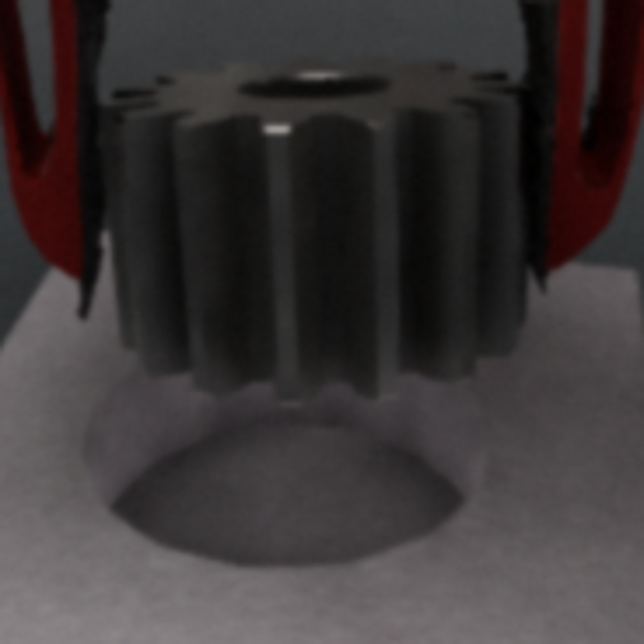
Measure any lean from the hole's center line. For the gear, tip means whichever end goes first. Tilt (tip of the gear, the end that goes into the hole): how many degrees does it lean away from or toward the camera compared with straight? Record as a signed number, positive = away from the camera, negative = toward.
-11°

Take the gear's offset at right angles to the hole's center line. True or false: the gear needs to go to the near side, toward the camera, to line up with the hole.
True

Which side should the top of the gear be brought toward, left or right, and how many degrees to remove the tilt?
Right, 2°

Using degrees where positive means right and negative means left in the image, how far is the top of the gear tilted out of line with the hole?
-2°

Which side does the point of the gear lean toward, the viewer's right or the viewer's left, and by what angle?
The viewer's right, 2°

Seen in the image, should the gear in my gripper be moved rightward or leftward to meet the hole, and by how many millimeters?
Leftward, 4 mm

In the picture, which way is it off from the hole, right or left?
right

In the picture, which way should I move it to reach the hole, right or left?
left
